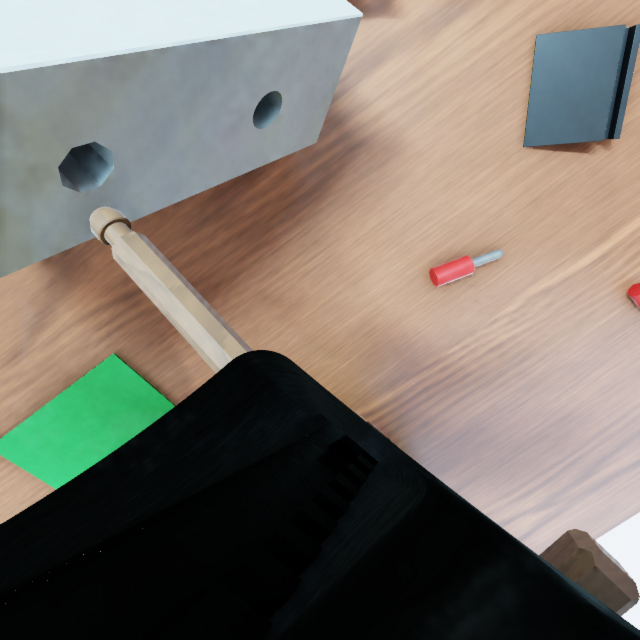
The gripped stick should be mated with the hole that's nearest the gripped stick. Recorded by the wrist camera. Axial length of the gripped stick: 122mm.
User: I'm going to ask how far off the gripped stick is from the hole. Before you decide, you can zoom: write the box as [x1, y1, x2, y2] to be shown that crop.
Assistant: [0, 90, 220, 310]
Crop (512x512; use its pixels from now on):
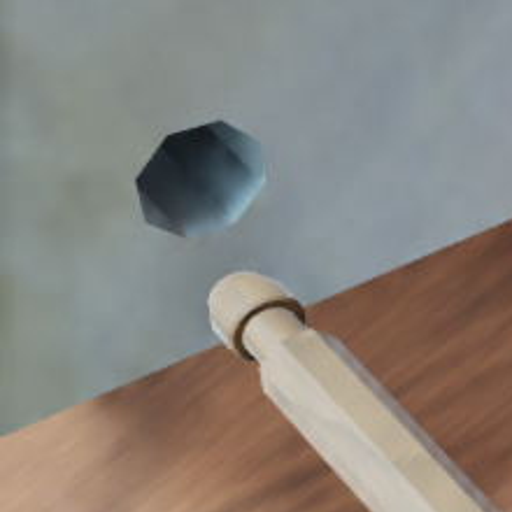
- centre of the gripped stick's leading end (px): (236, 294)
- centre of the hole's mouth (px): (203, 181)
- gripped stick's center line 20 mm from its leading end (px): (352, 420)
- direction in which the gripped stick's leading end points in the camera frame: [-0.69, -0.68, 0.25]
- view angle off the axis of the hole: 48 degrees
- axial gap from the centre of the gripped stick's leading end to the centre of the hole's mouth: 15.8 mm
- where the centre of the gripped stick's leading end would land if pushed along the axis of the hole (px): (140, 195)
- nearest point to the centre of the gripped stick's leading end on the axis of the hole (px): (296, 275)

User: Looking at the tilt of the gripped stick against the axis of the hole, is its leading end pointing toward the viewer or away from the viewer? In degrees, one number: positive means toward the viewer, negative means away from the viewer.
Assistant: -6

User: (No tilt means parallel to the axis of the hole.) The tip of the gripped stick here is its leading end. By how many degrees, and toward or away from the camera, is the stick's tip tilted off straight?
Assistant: 6 degrees, away from the camera.

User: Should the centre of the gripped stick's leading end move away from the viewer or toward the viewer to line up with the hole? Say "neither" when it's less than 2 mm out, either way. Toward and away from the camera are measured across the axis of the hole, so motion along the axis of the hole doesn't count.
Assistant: away

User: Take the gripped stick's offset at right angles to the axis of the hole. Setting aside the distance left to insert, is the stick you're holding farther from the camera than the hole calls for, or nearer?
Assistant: Nearer
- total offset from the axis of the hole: 6.8 mm
